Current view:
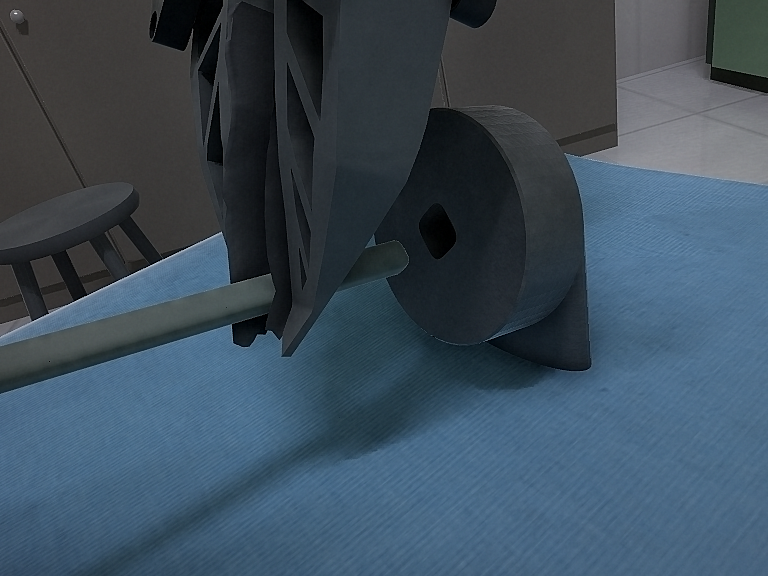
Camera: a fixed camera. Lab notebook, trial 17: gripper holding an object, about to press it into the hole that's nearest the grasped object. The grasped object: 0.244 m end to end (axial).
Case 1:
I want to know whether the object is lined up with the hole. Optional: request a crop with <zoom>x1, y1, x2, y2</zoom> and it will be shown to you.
<zoom>300, 170, 490, 360</zoom>
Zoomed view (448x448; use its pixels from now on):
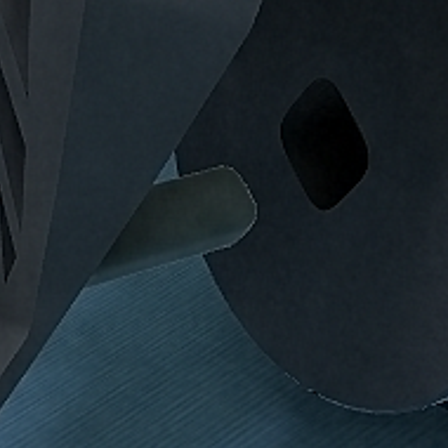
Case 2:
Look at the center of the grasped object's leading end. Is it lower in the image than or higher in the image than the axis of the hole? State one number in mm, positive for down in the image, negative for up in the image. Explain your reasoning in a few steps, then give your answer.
Leading end at [237, 202], hole at [322, 145]
Gap along the axis ≈ 13.6 mm
Pushed straight in, it lands at [342, 180]
Its miss has a component of 38.3 px down in the image
Scale that way ≈ 9.67 px/mm
Offset = 38.3 / 9.67 = 4.0 mm
Final answer: 4.0
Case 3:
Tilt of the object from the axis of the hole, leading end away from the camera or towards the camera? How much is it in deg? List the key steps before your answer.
If it were straight, the object would be seen about 55° from end-on
It's seen about 55° from end-on
Its tail end leans 55 - 55 = 0°
Final answer: 0 degrees
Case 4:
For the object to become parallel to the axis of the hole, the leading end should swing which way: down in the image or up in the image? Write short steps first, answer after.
Leading end at [237, 202]
10 mm back along its center line: [153, 226]
If it were straight, that would be at [151, 221]
The difference has a component of 5.6 px down in the image
At about 10.69 px/mm, that's 5.6 / 10.69 = 0.5 mm
Its tail end leans asin(0.5 / 10) = 3° that way, so its leading end points up in the image
Final answer: Down
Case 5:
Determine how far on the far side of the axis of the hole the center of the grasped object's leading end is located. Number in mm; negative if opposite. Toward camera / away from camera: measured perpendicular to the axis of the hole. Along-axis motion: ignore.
-2.1
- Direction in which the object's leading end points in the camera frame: [0.80, -0.25, 0.54]
